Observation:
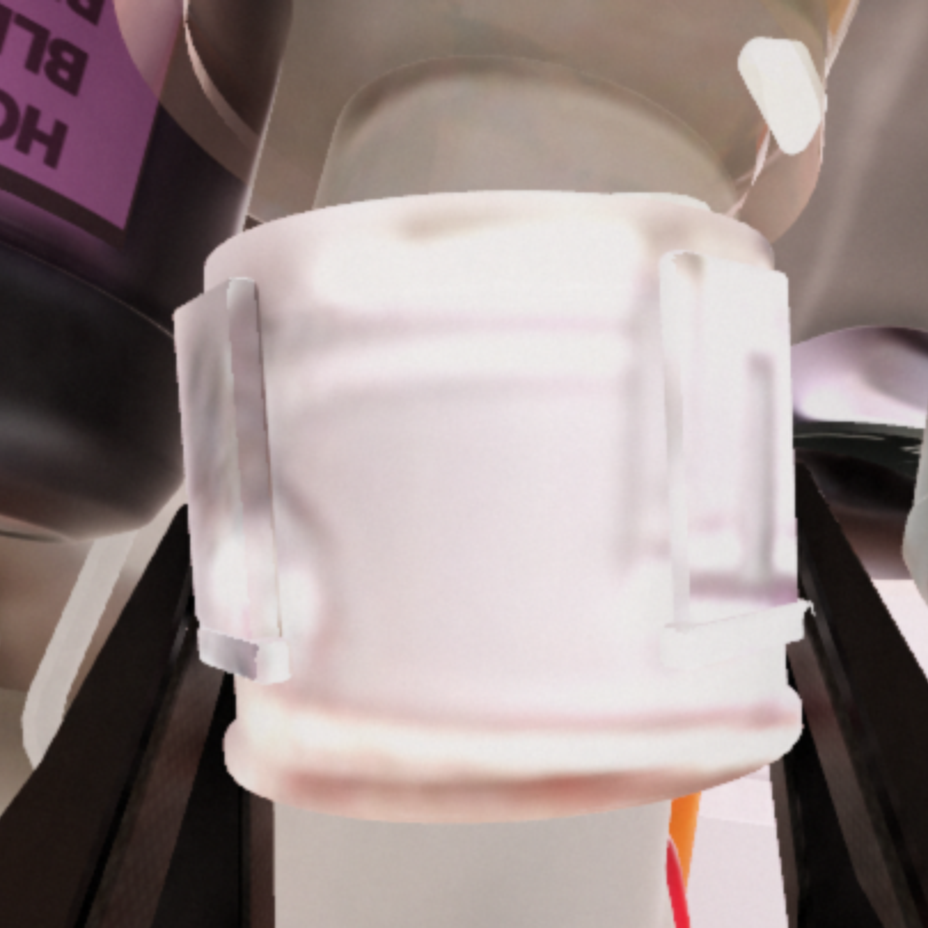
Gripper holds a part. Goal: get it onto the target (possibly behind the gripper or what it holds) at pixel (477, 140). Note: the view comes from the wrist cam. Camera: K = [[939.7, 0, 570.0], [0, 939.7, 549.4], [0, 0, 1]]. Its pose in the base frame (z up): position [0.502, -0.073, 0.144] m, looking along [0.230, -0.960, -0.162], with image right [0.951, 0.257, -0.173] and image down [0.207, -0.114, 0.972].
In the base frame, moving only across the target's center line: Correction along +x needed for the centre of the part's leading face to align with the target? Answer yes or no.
No
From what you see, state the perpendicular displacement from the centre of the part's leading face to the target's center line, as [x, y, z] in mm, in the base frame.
[-5.5, 9.0, 0.0]
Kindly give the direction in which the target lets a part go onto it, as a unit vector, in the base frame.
[0.00, 0.00, -1.00]
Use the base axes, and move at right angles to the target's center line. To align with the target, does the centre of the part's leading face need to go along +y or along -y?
+y
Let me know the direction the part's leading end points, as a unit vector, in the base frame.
[-0.27, 0.17, -0.95]
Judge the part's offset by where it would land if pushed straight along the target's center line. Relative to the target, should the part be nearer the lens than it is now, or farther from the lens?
Nearer
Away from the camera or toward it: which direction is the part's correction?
Toward the camera.
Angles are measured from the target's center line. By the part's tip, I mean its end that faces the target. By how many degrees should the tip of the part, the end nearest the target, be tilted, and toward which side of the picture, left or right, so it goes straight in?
15° to the right
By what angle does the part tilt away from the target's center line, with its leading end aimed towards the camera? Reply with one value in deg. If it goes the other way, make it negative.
+11
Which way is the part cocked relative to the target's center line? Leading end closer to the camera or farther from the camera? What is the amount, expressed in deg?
11° closer
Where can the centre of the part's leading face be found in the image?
x=494, y=275
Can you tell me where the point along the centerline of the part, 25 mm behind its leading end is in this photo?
x=505, y=491
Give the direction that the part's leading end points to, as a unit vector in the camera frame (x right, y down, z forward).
[-0.05, -1.00, -0.07]
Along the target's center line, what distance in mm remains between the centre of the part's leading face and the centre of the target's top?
10.1 mm
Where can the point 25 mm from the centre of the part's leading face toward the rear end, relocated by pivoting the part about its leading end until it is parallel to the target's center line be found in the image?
x=453, y=483
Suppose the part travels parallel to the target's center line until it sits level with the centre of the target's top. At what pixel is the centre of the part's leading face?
x=510, y=195
